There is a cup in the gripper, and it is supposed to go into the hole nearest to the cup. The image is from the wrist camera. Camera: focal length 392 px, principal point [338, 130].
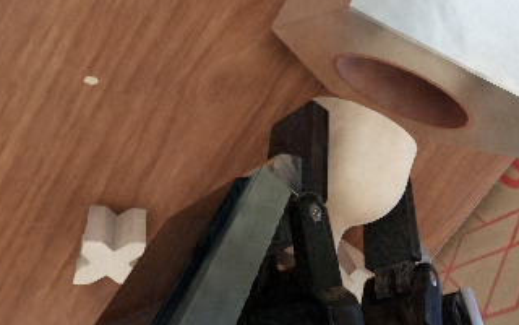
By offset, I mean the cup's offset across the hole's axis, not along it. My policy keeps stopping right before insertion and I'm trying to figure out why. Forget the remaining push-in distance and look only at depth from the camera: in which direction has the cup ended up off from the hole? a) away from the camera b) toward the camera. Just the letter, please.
a

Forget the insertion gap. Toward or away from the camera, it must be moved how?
Toward the camera

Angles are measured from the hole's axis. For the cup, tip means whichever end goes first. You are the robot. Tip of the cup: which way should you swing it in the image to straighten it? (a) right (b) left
a

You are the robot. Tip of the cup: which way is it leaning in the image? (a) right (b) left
b

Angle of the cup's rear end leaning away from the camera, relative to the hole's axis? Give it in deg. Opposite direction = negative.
-9
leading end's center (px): [361, 128]
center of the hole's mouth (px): [399, 95]
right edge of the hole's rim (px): [464, 126]
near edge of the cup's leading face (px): [369, 107]
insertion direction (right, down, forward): [0.44, -0.88, 0.15]
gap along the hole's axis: 13.1 mm
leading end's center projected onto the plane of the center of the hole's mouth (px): [375, 99]
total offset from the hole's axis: 20.3 mm
